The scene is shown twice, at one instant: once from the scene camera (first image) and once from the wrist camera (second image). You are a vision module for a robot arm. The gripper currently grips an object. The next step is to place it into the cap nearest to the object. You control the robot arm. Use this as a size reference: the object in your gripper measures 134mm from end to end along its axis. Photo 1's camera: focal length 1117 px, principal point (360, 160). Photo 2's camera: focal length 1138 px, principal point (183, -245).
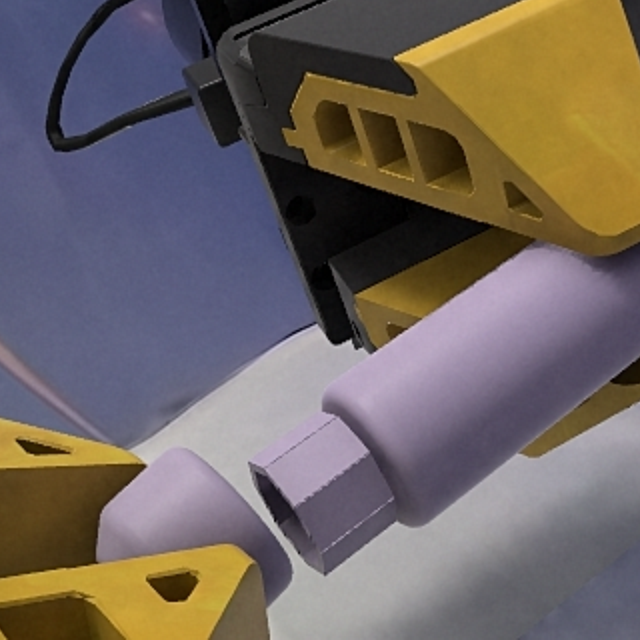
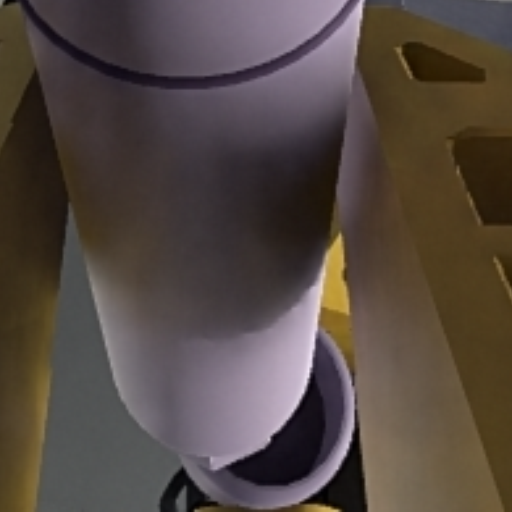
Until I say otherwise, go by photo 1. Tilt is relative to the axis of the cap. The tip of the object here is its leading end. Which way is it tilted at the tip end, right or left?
left
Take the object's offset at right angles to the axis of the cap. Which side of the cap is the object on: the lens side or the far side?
the far side
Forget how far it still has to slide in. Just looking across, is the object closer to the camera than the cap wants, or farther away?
farther away
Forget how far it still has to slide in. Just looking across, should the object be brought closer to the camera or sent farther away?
closer
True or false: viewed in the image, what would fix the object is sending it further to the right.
False
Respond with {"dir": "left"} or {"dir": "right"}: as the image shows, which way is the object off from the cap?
{"dir": "right"}
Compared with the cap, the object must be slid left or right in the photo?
Left
